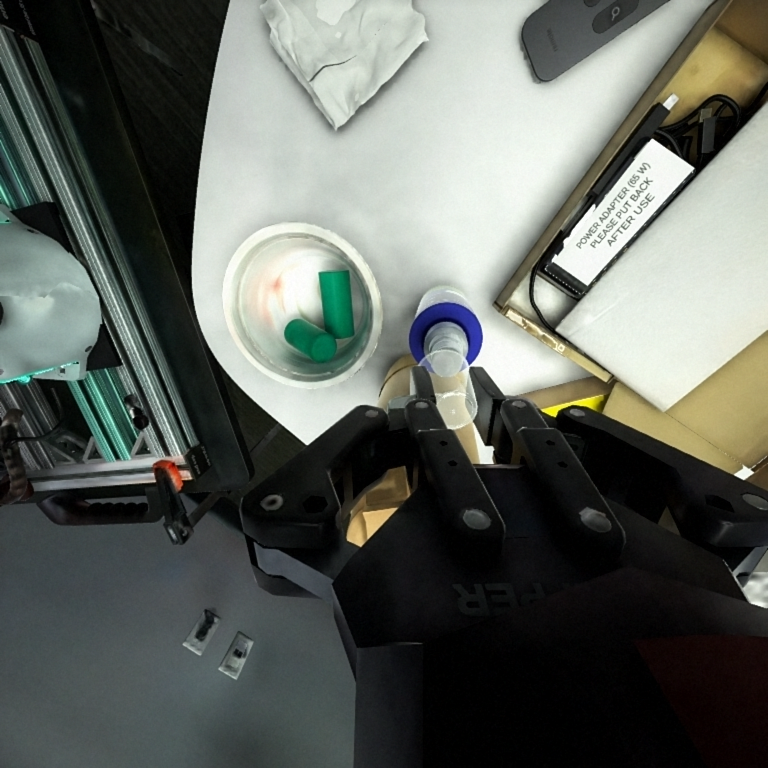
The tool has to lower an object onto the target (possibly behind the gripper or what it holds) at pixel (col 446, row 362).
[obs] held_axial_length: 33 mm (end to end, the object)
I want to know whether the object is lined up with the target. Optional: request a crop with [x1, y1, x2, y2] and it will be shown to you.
[400, 330, 510, 440]
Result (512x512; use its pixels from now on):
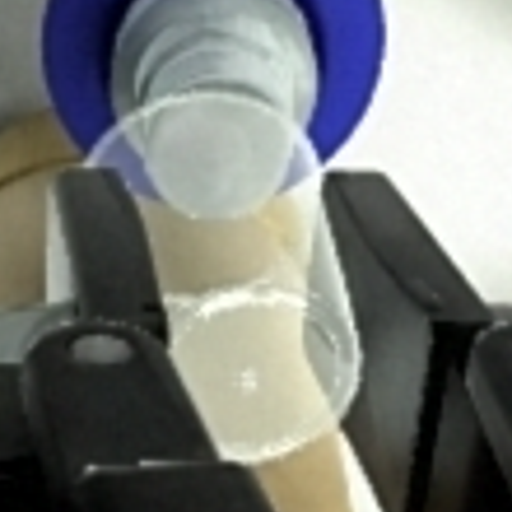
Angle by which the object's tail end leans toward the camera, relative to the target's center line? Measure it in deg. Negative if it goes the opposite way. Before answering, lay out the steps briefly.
If it were straight, the object would be seen about 19° from end-on
It's seen about 33° from end-on
Its tail end leans 33 - 19 = 14° away from the camera, so its leading end points toward the camera
So: -14
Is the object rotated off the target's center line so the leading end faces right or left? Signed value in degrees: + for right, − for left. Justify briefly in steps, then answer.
Leading end at (197, 199)
30 mm back along its center line: (244, 361)
If it were straight, that would be at (199, 303)
The difference has a component of 42.9 px right
At about 10.66 px/mm, that's 42.9 / 10.66 = 4.0 mm
Its tail end leans asin(4.0 / 30) = 8° that way, so its leading end points left
So: -8
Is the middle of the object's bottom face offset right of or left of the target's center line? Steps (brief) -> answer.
Leading end at (197, 199), target at (217, 152)
Gap along the axis ≈ 14.0 mm
Pushed straight on, it lands at (196, 161)
Its miss has a component of 21.5 px left
Scale that way ≈ 8.53 px/mm
Offset = 21.5 / 8.53 = 2.5 mm
So: Left
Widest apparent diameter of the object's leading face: 250 px
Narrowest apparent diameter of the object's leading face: 207 px
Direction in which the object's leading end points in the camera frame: [-0.01, -0.54, 0.84]
